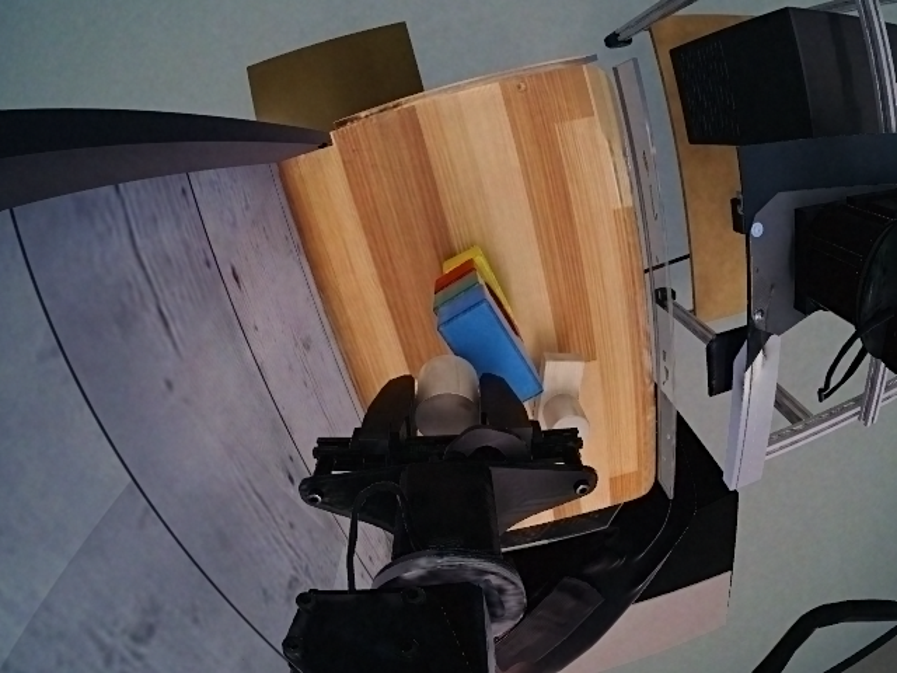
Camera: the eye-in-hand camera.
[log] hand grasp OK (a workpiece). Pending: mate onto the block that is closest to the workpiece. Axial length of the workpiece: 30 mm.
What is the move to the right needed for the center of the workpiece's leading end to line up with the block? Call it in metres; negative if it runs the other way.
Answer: 0.0226

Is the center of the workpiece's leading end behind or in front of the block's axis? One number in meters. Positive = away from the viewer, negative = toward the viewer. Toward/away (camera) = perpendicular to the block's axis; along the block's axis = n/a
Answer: 0.0021

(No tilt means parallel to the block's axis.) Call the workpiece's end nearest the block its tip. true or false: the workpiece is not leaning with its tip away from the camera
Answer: true
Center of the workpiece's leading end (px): [447, 379]
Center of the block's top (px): [492, 362]
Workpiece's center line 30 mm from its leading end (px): [447, 419]
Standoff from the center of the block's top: 0.0102 m
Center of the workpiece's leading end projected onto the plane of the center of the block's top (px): [447, 369]
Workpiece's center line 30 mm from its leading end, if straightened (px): [447, 413]
